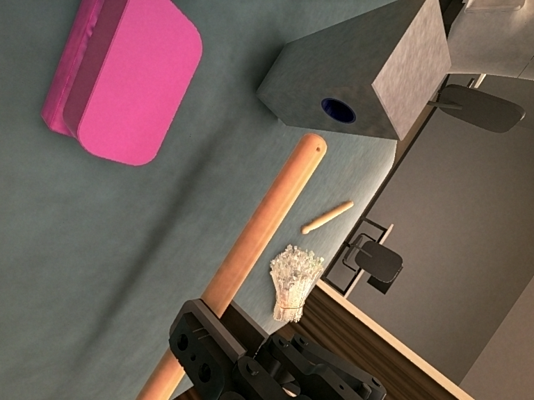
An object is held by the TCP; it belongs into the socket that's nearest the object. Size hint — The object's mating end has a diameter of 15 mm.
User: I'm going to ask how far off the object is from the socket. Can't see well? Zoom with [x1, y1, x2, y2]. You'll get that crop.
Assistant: [210, 10, 400, 200]
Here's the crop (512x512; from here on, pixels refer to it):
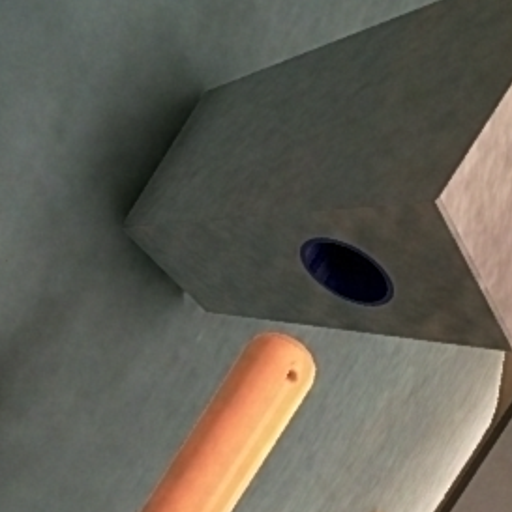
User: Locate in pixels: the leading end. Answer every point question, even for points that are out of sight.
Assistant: [292, 343]
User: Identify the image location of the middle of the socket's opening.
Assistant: [345, 273]
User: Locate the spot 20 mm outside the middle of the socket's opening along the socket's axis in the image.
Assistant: [293, 355]
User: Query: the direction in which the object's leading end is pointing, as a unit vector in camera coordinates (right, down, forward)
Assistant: [0.53, -0.84, -0.02]
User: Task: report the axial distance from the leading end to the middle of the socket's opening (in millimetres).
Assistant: 21
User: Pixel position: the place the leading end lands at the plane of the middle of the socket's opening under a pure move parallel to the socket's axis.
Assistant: [350, 253]
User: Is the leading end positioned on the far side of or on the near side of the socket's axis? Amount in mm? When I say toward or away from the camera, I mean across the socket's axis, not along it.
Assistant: 8 mm to the near side
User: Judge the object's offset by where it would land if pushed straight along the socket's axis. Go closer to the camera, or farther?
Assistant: Farther.
